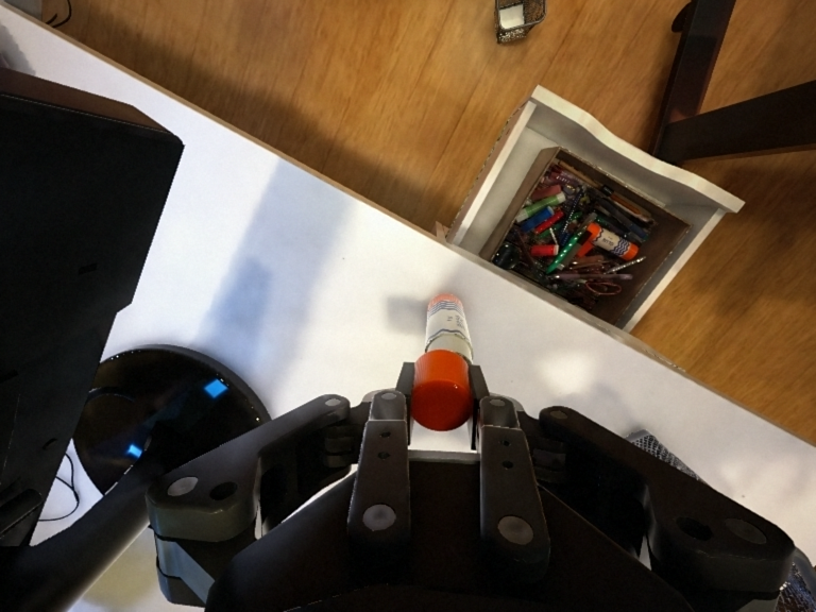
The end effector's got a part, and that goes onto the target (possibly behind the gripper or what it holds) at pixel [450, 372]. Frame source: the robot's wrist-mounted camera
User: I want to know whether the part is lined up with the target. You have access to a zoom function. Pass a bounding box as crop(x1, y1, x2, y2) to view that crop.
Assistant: crop(380, 300, 500, 420)
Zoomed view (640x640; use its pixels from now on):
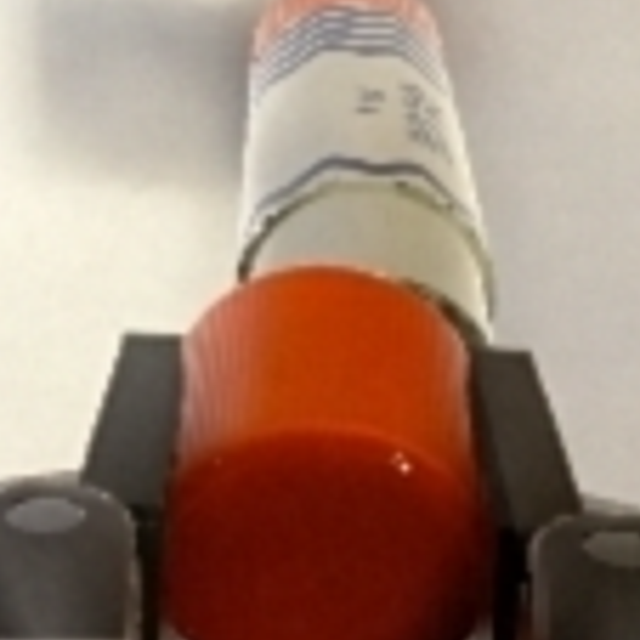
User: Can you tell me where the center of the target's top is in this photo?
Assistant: (371, 390)
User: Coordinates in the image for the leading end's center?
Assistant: (321, 395)
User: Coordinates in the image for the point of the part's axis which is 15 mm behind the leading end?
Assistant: (320, 500)
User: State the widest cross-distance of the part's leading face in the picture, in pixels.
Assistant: 304 px
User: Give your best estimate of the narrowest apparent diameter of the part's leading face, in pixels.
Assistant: 254 px
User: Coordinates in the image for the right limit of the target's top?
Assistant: (501, 387)
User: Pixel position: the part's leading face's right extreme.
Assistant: (475, 393)
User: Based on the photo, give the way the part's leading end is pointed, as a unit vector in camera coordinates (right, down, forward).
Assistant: [0.10, -0.39, 0.92]
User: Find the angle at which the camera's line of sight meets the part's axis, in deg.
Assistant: 34.2°
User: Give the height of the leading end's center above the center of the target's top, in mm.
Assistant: 4.7 mm
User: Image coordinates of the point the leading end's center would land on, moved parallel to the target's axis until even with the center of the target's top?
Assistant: (321, 370)
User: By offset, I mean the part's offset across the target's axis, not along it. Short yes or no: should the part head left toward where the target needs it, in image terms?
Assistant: No
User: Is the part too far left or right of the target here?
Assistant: left
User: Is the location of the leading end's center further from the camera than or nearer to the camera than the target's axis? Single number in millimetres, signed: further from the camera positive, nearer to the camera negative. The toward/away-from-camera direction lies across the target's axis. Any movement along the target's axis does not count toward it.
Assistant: -2.2
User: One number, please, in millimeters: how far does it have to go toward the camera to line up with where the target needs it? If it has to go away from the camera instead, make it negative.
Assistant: -2.2 mm
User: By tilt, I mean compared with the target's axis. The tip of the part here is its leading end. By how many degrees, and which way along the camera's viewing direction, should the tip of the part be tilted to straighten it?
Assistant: 5.0° away from the camera
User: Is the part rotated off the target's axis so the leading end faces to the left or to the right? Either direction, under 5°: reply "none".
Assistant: none
